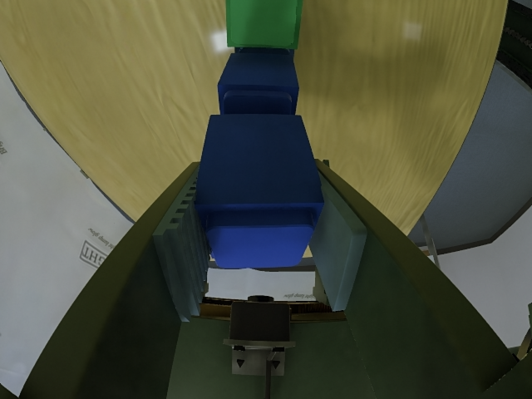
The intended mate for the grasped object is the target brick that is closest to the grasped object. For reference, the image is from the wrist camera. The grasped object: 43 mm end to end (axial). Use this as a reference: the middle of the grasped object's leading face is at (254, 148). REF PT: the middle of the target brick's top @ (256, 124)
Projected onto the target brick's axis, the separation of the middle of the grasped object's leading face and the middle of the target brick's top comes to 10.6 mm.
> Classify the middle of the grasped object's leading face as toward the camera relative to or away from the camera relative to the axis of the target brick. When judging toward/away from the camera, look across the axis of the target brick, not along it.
away
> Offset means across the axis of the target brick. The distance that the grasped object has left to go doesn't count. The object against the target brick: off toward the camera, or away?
away
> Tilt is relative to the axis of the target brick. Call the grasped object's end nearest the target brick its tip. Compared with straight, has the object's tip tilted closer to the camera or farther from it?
Farther from the camera.
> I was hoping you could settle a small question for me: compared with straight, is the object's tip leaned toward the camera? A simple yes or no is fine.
No
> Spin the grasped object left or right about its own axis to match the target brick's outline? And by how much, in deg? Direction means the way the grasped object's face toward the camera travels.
1° left
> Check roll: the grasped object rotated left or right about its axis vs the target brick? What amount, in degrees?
1° right
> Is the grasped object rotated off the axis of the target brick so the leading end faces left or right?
left
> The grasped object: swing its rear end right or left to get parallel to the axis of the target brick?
left
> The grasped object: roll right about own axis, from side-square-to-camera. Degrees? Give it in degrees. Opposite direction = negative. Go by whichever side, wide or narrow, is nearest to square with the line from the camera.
3
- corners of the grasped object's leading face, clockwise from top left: (209, 114), (301, 114), (290, 175), (218, 176)
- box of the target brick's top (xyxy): [221, 95, 293, 149]
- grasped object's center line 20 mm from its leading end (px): (256, 187)
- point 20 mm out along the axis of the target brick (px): (253, 157)
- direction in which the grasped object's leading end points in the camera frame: [-0.06, -0.79, 0.60]
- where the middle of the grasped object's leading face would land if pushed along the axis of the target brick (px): (256, 131)
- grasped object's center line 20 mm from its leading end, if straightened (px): (251, 188)
